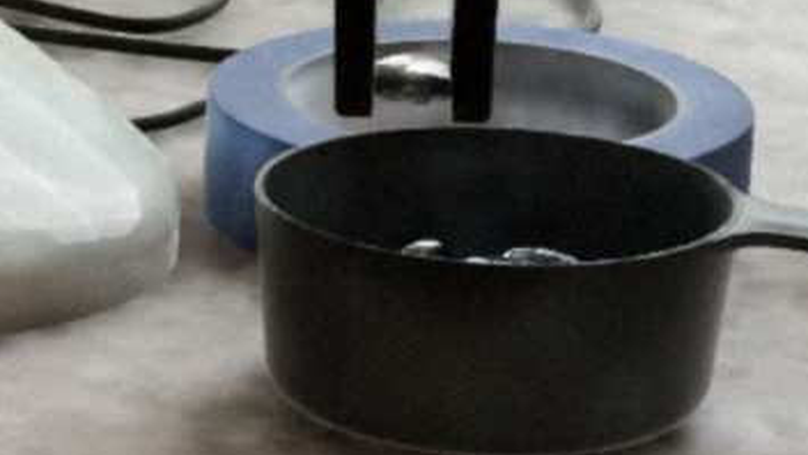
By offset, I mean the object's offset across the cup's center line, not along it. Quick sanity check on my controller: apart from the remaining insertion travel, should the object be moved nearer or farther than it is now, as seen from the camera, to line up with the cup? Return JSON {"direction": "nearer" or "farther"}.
{"direction": "farther"}
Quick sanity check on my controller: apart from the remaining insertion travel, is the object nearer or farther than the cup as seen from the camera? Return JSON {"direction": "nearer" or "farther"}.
{"direction": "nearer"}
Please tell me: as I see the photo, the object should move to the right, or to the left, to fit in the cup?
To the right
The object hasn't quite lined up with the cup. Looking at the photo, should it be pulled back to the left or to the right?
It should be pulled back to the right.
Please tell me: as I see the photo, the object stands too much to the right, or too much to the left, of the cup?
Too much to the left
